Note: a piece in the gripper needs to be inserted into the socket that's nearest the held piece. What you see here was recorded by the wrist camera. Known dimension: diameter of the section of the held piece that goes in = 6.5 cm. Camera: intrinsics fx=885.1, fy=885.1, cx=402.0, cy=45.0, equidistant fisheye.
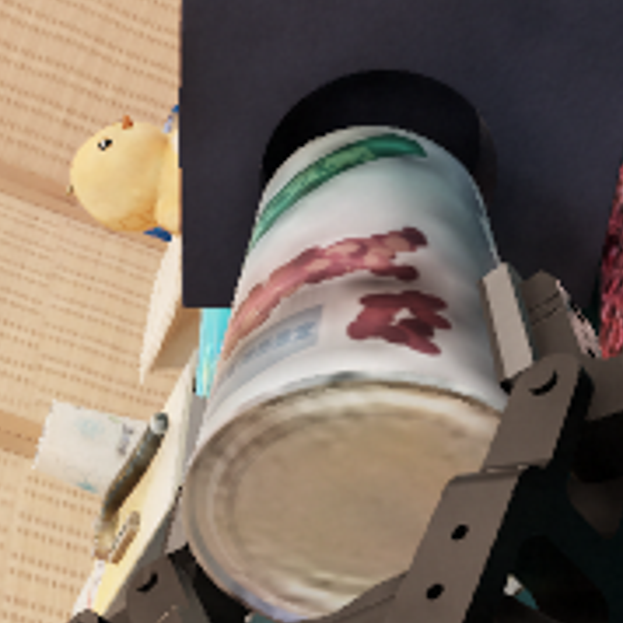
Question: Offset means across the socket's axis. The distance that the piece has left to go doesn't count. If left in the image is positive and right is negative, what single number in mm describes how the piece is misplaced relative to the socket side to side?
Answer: +5.6 mm
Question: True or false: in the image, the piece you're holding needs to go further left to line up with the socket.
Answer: False
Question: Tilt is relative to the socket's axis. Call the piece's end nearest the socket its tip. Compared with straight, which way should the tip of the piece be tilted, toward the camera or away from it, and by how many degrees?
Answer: Toward the camera, 6°
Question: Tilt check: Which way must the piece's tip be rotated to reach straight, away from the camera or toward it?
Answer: The tip must be rotated 6° toward the camera.
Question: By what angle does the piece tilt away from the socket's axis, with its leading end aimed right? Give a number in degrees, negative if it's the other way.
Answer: 5
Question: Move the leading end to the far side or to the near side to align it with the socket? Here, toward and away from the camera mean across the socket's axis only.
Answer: Near side
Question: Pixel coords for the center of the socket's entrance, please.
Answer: x=380, y=181
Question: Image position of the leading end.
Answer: x=372, y=234
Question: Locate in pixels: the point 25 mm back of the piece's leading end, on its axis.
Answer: x=372, y=277
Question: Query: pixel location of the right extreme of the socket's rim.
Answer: x=496, y=155
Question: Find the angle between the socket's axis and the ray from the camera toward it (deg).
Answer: 29
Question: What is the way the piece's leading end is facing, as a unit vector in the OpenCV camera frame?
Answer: [-0.03, -0.25, 0.97]
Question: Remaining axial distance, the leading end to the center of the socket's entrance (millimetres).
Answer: 12.9 mm
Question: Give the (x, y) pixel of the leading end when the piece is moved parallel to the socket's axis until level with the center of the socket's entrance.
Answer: x=367, y=211
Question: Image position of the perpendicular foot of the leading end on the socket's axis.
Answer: x=385, y=203
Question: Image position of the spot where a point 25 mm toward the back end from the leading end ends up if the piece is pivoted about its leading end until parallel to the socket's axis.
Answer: x=382, y=285
